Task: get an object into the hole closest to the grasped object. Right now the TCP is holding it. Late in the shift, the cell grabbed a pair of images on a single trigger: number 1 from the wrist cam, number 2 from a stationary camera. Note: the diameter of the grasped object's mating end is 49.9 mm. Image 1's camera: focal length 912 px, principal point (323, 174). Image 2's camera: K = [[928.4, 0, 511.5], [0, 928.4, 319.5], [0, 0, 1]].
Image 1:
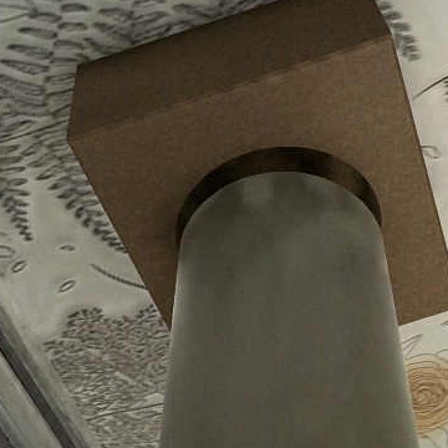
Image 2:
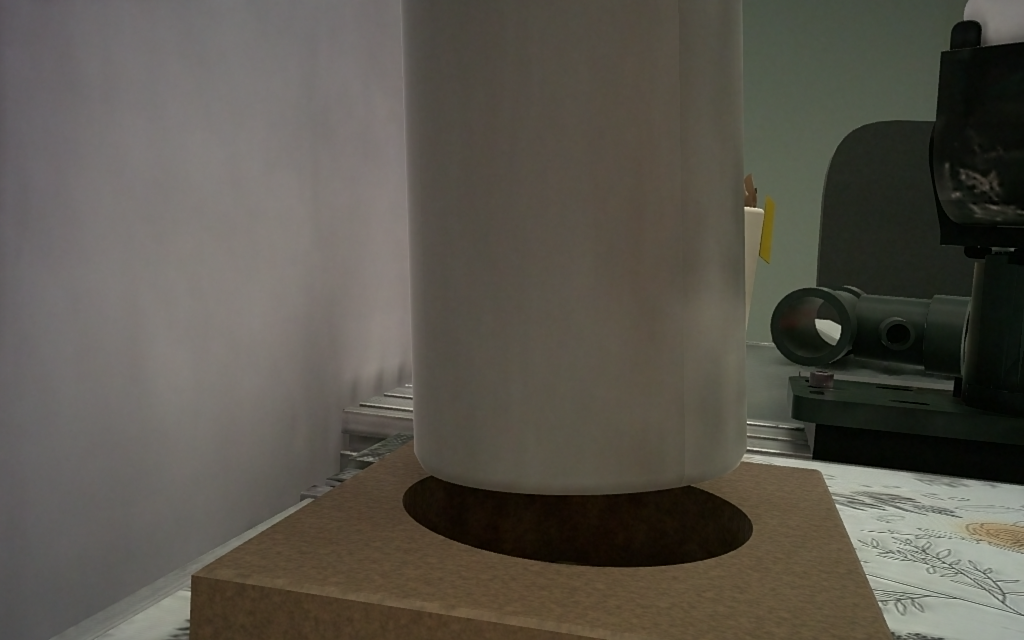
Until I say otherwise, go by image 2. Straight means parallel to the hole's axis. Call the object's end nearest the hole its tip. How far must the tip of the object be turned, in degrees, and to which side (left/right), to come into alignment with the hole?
5.2 degrees, left
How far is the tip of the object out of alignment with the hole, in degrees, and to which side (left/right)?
5.2 degrees, right
